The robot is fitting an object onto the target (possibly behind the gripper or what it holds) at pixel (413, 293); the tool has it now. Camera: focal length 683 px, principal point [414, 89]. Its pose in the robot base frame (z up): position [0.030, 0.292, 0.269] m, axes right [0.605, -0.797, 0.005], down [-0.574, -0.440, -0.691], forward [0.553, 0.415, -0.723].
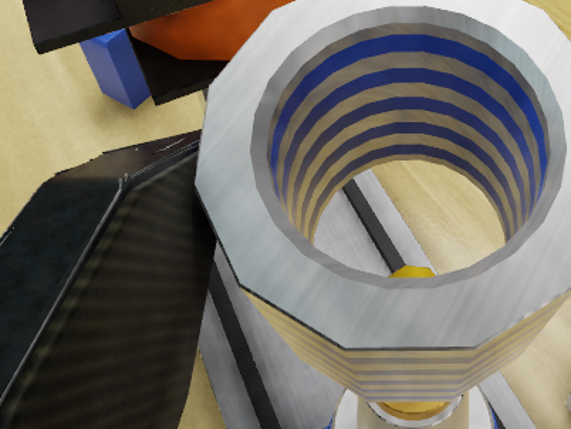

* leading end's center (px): [409, 251]
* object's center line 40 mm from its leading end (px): [408, 146]
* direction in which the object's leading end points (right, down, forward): [-0.01, 0.51, 0.86]
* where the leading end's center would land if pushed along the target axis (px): [409, 302]
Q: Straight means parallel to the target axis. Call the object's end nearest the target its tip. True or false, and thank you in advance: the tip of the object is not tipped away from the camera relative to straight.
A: False
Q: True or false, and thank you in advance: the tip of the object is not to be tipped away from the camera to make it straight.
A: True
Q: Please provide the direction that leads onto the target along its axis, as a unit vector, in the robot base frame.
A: [0.00, 0.00, -1.00]
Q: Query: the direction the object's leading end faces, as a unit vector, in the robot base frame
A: [0.18, 0.14, -0.97]
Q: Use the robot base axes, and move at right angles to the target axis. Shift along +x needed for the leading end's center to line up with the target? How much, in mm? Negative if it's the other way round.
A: 2.0
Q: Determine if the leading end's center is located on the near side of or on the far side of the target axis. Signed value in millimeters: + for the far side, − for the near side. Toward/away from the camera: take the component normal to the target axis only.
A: -1.9
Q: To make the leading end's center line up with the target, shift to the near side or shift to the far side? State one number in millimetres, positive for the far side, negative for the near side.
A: 1.9
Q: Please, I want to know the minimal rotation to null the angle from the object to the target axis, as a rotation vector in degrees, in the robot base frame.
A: [-8, 11, 0]
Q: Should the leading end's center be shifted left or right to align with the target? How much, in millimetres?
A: right, 0.8 mm
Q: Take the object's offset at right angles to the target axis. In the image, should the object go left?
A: No
